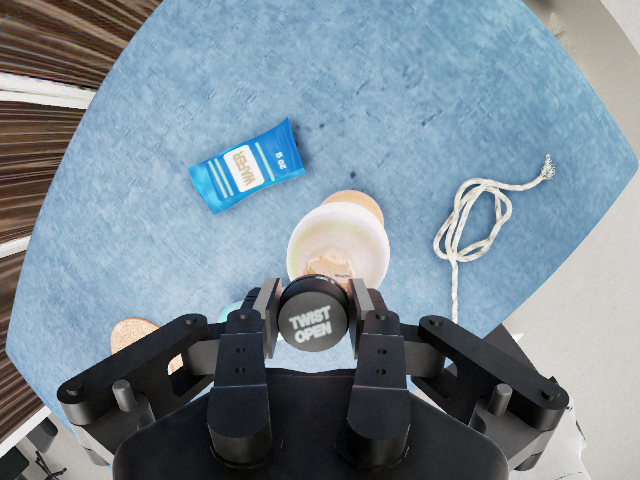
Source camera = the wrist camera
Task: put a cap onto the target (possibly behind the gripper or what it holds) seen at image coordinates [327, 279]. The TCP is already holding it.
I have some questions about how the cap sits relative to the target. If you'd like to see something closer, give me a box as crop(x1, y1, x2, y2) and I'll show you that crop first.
crop(260, 220, 380, 340)
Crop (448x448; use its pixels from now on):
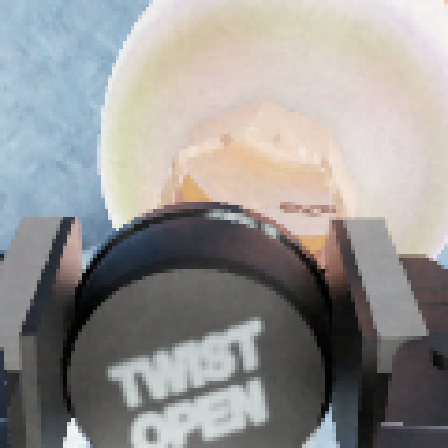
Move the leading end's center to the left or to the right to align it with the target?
Right
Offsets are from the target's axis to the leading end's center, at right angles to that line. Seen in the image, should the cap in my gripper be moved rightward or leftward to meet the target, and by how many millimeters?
Rightward, 2 mm
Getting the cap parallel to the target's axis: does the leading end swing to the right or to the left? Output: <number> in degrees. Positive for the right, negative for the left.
+7.2
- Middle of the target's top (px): (252, 222)
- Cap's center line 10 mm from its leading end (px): (201, 359)
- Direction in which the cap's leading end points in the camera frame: [0.00, -0.24, 0.97]
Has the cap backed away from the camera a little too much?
Yes
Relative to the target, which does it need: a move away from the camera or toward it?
toward
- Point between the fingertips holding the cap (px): (202, 307)
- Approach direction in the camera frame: [0.13, -0.22, 0.97]
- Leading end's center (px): (203, 323)
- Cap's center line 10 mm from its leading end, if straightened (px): (190, 358)
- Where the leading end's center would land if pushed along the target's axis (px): (219, 277)
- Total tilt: 7.4°
